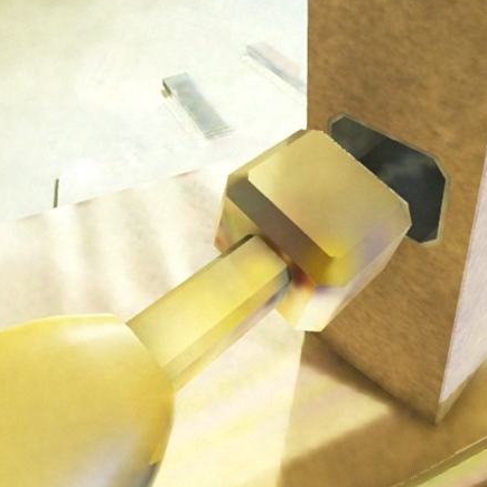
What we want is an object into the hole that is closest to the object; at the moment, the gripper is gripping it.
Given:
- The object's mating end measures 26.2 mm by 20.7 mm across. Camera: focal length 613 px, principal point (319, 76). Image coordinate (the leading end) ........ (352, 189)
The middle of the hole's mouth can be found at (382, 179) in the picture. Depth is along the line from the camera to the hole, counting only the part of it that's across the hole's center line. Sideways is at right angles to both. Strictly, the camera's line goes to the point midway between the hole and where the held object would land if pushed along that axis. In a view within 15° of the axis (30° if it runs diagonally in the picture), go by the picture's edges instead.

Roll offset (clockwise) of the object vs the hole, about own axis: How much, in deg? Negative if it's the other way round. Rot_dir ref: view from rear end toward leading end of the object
18
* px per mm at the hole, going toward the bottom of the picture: 5.1
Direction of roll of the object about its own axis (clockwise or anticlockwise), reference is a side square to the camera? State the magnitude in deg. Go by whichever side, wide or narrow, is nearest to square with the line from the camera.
anticlockwise, 16°
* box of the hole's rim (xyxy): [329, 110, 448, 252]
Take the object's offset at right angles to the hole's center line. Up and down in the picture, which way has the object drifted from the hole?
Up
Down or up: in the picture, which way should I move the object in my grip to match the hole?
down
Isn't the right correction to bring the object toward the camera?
No
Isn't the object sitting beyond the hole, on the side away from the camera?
No
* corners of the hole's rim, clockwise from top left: (332, 110), (448, 165), (434, 252), (329, 191)
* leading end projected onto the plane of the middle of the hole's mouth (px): (386, 162)
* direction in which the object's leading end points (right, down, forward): [0.64, -0.38, 0.67]
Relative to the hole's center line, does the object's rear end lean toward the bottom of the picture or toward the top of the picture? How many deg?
down, 1°
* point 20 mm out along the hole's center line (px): (317, 233)
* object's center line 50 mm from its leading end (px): (119, 384)
